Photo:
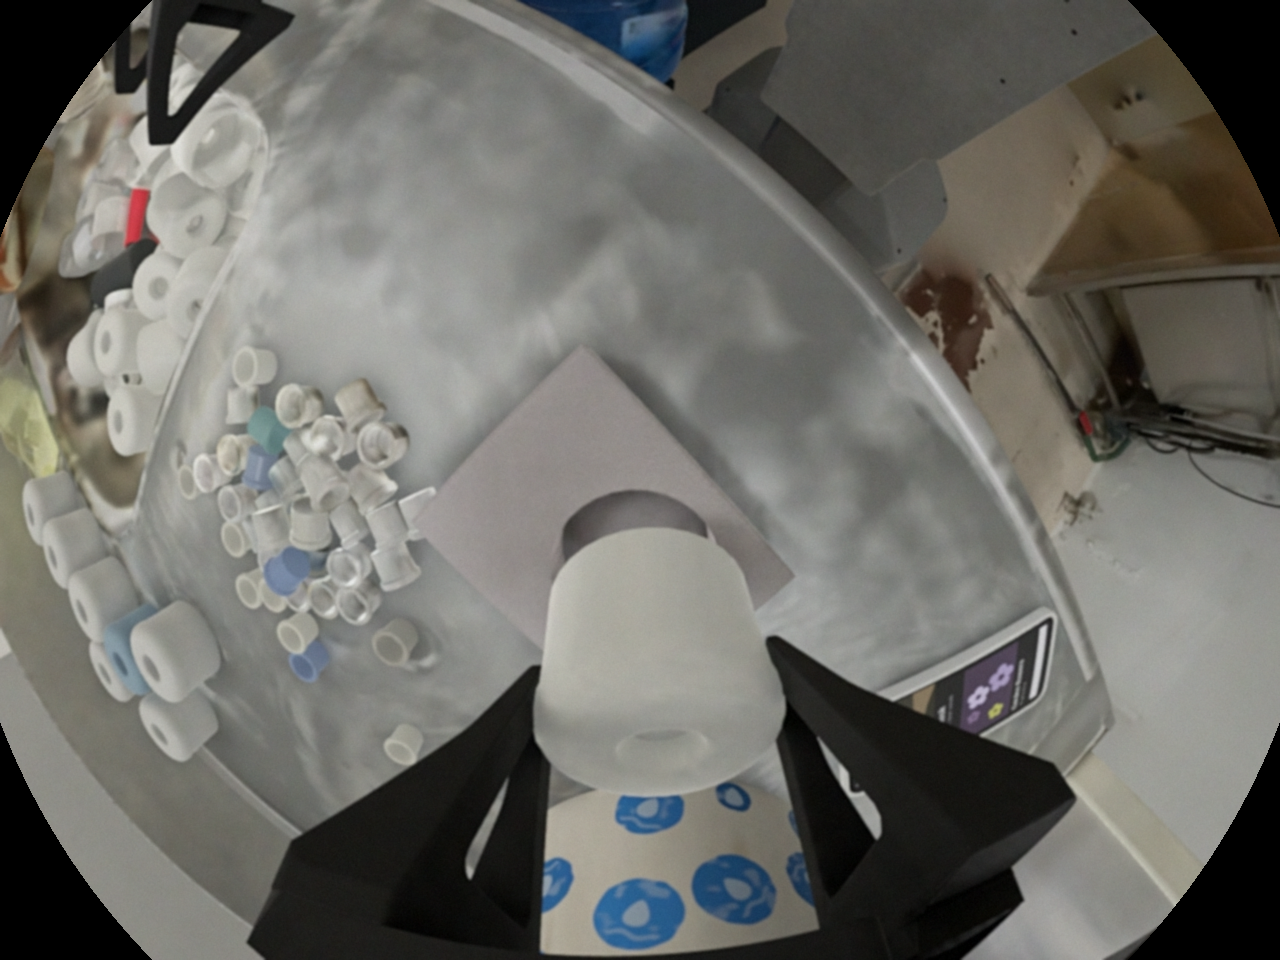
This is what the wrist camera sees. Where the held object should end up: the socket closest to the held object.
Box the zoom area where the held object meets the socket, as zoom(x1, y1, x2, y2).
zoom(510, 390, 890, 770)
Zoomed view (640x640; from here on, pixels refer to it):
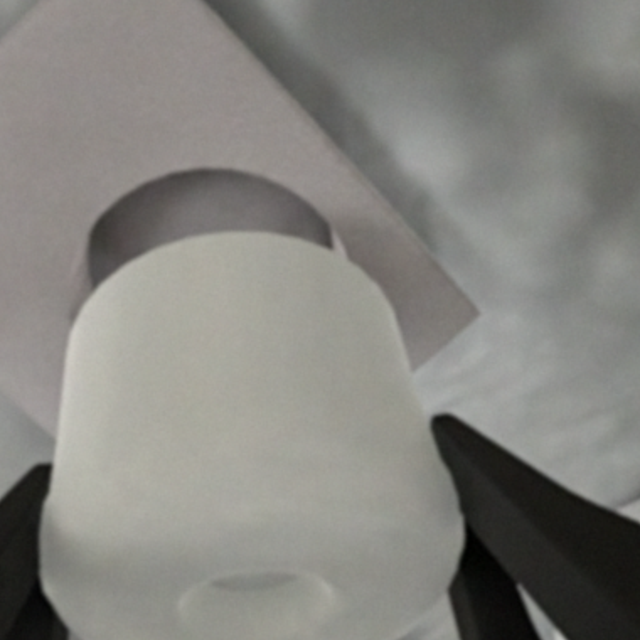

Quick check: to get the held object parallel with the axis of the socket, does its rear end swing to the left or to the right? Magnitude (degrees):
left, 1 degree

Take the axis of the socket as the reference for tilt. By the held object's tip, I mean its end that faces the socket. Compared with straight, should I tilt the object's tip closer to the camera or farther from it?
Farther from the camera.

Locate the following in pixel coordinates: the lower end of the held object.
(235, 371)

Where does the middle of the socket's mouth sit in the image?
(211, 308)

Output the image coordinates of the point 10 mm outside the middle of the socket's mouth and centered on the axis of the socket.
(211, 328)

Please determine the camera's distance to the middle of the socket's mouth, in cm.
16.4 cm

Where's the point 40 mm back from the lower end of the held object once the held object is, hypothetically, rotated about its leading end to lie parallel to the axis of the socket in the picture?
(244, 512)

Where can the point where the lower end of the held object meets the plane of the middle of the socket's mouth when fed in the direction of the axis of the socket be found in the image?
(230, 306)
